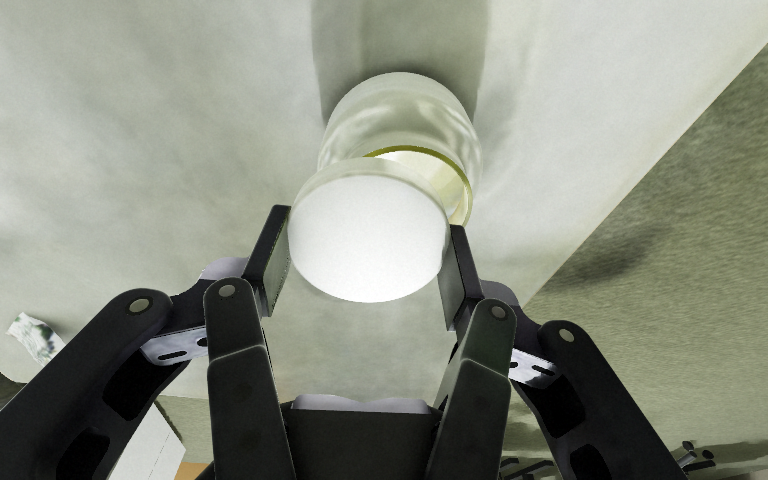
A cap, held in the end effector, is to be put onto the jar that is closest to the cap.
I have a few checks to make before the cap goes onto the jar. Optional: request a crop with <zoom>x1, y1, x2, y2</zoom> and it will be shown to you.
<zoom>190, 0, 550, 360</zoom>
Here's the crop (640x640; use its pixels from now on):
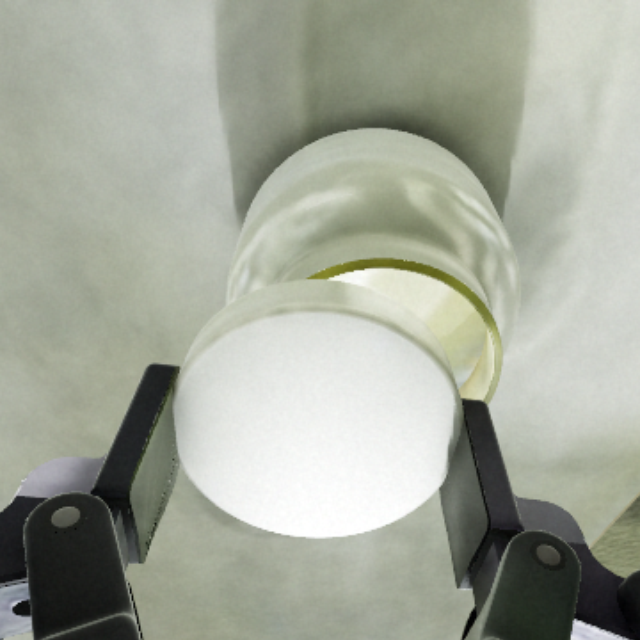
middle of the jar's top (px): (376, 378)
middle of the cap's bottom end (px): (318, 407)
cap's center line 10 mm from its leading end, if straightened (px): (317, 436)
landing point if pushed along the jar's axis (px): (319, 392)
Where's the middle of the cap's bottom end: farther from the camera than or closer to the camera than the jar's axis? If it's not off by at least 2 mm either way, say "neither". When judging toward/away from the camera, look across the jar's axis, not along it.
farther
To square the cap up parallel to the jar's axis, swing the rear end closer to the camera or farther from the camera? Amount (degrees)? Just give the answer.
farther, 4.4°
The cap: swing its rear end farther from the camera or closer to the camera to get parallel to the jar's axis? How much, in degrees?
farther, 4.4°
